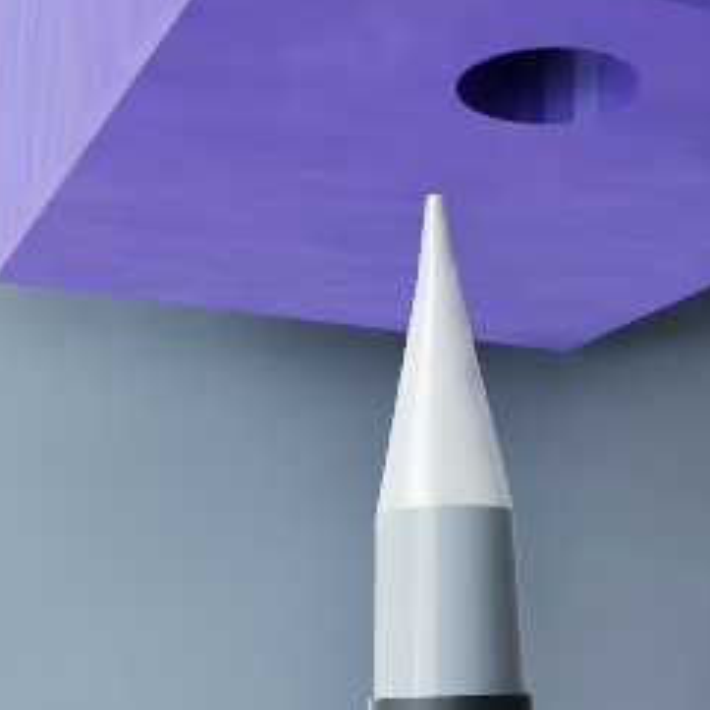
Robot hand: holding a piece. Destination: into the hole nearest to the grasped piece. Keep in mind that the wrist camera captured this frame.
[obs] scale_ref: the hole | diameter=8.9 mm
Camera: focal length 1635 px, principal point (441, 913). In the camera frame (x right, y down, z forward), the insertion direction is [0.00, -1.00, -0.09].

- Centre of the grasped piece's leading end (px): (435, 197)
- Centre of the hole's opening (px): (548, 87)
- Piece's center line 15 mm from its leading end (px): (445, 513)
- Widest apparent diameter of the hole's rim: 186 px
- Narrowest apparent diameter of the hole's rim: 76 px
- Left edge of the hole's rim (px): (455, 89)
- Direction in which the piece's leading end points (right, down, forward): [-0.03, -0.99, -0.12]
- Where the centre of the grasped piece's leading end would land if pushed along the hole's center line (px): (435, 89)
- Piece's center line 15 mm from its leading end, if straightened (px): (436, 512)
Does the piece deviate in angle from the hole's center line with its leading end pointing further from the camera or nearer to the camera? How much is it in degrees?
1.4° nearer
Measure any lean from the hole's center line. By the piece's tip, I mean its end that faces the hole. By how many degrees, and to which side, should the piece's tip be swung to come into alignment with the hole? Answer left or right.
1.6 degrees, right
